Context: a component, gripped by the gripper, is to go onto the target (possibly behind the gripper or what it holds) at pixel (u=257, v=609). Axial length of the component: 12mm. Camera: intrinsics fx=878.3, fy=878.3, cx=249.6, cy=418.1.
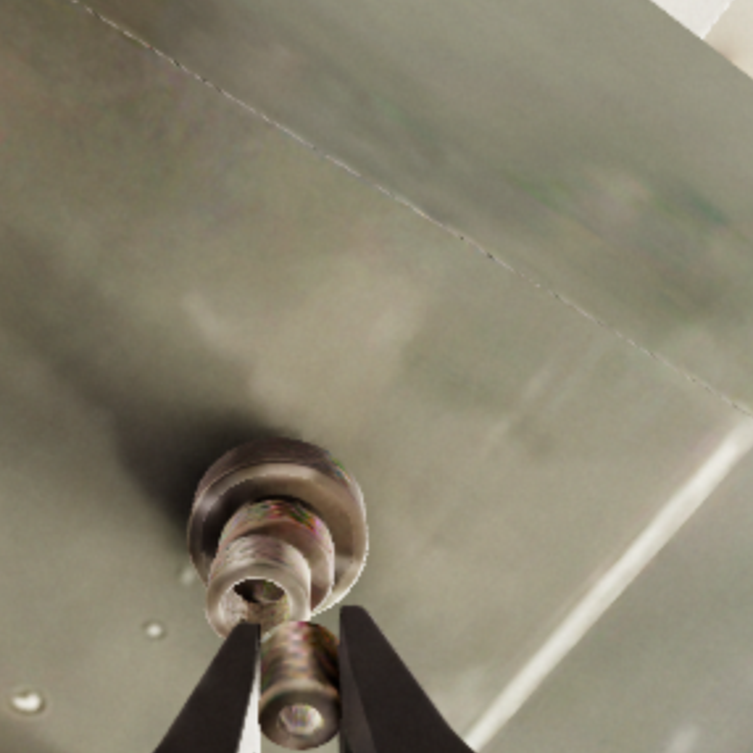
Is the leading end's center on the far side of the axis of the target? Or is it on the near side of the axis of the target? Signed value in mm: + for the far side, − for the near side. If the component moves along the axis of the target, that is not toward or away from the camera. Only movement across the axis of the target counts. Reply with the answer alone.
-2.4

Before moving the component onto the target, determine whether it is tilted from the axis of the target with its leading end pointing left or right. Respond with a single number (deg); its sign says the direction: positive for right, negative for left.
-1

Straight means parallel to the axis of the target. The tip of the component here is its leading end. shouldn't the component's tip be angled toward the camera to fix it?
no

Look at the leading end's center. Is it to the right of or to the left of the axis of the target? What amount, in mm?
right, 6.2 mm

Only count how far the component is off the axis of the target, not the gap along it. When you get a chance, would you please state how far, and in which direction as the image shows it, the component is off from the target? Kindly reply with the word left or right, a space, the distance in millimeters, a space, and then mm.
right 6.2 mm
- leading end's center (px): (299, 649)
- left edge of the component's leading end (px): (256, 647)
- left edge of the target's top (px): (203, 606)
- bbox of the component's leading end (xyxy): [257, 616, 341, 680]
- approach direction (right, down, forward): [0.06, -0.37, 0.93]
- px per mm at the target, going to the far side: 5.7
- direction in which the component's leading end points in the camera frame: [0.04, -0.48, 0.88]
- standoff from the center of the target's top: 12.3 mm
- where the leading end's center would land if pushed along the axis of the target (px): (299, 598)
